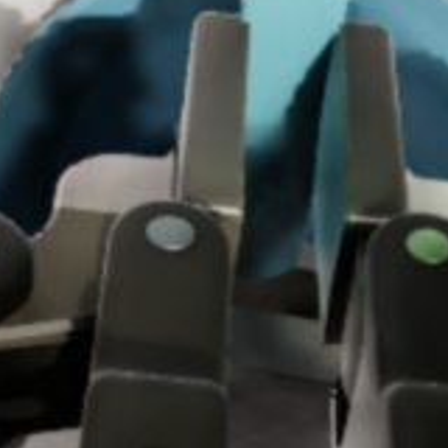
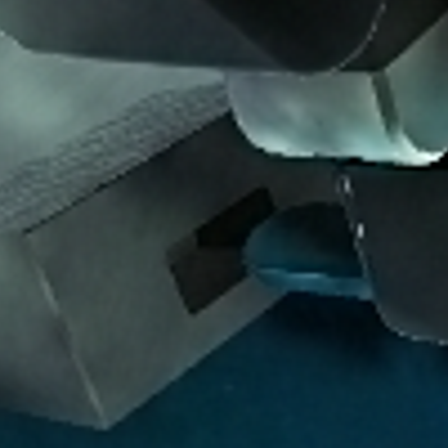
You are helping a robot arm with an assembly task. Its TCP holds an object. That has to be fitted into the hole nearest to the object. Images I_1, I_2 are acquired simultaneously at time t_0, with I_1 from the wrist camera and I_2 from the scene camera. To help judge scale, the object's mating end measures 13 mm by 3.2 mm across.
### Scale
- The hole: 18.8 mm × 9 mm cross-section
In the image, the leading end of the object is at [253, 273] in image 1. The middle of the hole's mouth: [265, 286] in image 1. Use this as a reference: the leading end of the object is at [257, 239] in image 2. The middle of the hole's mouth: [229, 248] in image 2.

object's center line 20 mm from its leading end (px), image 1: [267, 178]
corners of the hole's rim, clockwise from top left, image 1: [209, 250], [331, 273], [324, 322], [198, 298]
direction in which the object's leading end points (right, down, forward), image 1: [-0.11, 0.82, 0.55]
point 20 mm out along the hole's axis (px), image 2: [353, 247]
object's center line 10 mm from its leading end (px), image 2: [321, 245]
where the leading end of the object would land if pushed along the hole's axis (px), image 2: [240, 239]
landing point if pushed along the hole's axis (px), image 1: [251, 284]
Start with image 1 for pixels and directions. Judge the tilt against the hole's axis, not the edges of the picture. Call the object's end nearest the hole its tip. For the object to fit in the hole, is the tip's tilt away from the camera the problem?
No
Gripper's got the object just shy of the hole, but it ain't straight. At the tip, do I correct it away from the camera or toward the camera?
Away
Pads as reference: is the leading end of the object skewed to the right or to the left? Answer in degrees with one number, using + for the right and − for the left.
0.9
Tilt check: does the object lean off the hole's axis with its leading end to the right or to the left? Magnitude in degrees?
right, 0.9°
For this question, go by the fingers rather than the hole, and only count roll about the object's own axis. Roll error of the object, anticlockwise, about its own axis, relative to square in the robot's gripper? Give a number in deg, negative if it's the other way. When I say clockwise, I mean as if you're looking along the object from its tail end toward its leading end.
4.5
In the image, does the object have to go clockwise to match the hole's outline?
Yes.
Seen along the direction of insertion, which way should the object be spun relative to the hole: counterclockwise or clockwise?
It should be spun clockwise.
